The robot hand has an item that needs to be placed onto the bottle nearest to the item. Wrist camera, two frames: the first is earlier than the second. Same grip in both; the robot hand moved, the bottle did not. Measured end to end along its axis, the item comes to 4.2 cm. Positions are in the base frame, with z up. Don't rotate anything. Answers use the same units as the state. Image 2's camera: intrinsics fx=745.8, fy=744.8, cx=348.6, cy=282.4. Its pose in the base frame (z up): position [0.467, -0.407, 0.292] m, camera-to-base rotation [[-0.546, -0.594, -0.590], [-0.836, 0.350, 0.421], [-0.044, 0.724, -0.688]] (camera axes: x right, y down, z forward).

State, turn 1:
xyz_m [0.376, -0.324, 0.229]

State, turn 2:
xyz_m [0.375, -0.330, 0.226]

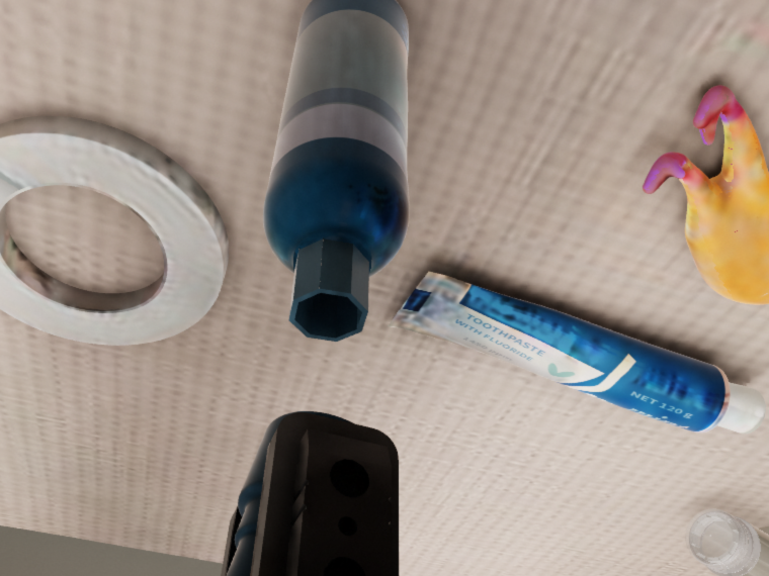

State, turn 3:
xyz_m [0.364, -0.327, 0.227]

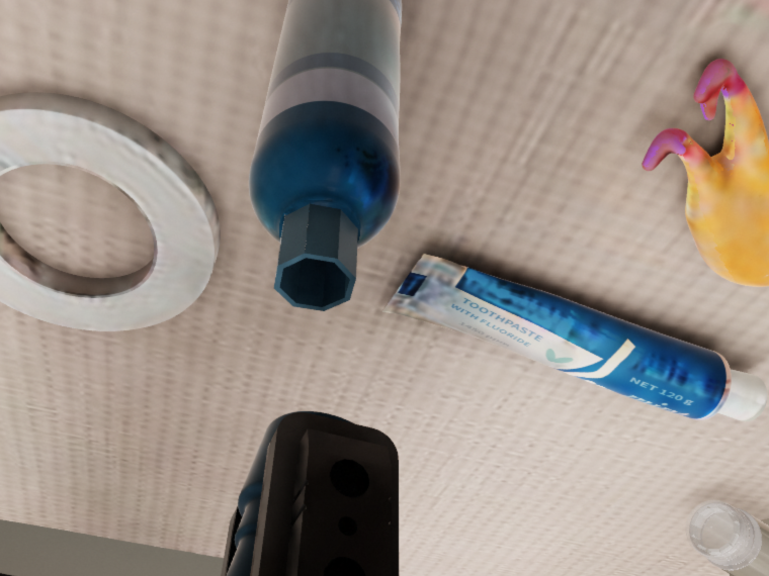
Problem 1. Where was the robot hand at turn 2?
[0.375, -0.330, 0.226]
